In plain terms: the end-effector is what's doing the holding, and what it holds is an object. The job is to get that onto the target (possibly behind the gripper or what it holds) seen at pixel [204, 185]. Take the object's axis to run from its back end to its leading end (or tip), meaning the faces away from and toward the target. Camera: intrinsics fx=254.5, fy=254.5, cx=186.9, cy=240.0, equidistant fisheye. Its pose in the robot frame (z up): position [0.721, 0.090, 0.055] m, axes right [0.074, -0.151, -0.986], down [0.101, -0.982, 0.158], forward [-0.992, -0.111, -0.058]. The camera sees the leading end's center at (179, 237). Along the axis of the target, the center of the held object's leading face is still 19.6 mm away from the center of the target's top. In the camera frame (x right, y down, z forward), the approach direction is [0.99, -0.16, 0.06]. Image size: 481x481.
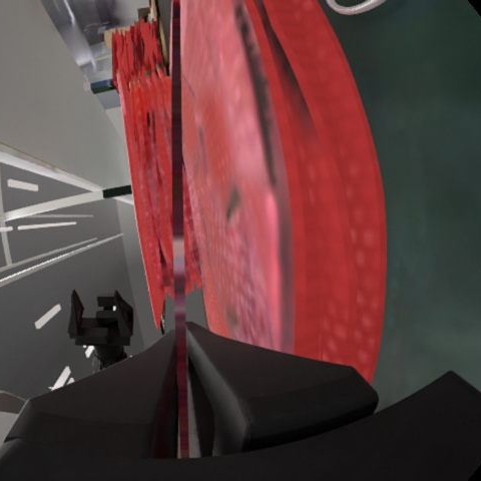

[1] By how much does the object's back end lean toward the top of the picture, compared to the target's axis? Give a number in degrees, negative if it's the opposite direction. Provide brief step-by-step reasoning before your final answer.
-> Leading end at (179, 237)
10 mm back along its center line: (163, 238)
If it were straight, that would be at (163, 240)
The difference has a component of 2.2 px toward the top of the picture
At about 1.59 px/mm, that's 2.2 / 1.59 = 1.4 mm
Its back end leans asin(1.4 / 10) = 8° that way, so its leading end points toward the bottom of the picture
Answer: 8

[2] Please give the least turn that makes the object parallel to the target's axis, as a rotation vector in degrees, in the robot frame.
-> [8, 1, 0]

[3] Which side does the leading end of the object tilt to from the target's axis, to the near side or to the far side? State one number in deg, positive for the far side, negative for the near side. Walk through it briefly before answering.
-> If it were straight, the object would be seen about 88° from end-on
It's seen about 89° from end-on
Its back end leans 89 - 88 = 1° to the far side, so its leading end points to the near side
Answer: -1

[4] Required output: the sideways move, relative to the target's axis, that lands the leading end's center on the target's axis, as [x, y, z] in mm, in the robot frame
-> [7.2, 29.5, 0.0]

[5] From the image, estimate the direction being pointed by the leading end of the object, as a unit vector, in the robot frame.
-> [0.02, -0.14, -0.99]

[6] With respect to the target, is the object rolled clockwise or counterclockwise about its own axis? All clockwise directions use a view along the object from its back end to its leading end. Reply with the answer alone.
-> counterclockwise

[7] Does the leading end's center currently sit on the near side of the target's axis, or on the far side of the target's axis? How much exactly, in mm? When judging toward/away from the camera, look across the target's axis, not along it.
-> Can't tell exactly from this view: somewhere between 3.0 mm to the far side and 17.0 mm to the far side. A closer look or another angle would help.

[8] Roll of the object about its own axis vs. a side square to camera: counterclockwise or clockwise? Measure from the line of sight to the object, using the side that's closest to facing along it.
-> counterclockwise

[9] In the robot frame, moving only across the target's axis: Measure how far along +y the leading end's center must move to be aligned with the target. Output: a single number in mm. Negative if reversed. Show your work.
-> Move toward the bottom of the picture ≈ -29.5 mm, along [0.00, -1.00, 0.00]
Move to the far side ≈ -7.3 mm, along [-1.00, 0.00, 0.00]
y: -29.5 × -1.0 + -7.3 × 0.0 = 29.5 mm
Answer: 29.5
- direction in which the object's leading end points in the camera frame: [1.00, -0.02, 0.05]
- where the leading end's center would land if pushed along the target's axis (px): (209, 232)
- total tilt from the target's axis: 8 degrees
